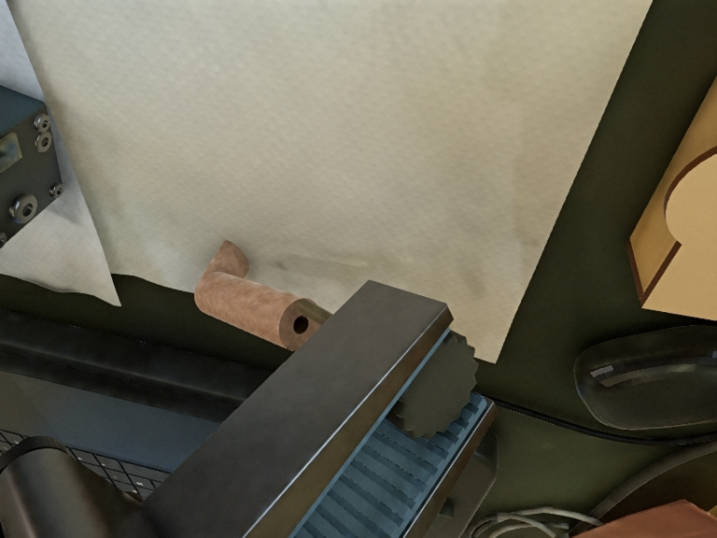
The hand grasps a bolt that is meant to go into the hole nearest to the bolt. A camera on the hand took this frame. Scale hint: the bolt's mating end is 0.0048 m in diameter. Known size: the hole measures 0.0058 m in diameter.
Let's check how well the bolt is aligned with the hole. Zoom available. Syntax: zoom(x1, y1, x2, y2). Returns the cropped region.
zoom(240, 240, 350, 350)
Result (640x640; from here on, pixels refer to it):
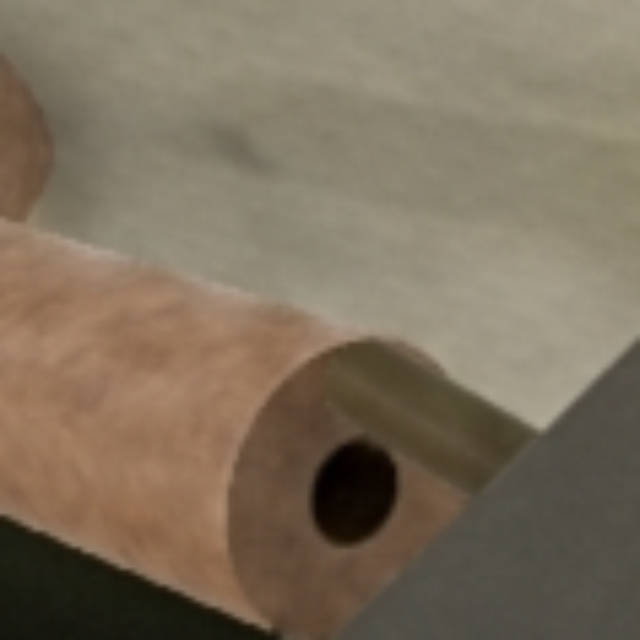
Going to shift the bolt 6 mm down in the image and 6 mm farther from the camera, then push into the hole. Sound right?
Not yet. Swing the bolt's rear end 8° up in the image and 4° farther from the camera, pivoting on its leading end. Then make that move, and slide it straight in.
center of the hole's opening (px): [355, 491]
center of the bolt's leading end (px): [360, 378]
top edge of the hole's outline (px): [372, 441]
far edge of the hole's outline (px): [393, 504]
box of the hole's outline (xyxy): [312, 440, 396, 543]
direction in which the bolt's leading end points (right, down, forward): [-0.60, -0.25, 0.76]
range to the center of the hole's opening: 16.6 cm
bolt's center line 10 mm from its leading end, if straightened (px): [480, 417]
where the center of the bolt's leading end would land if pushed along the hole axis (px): [305, 361]
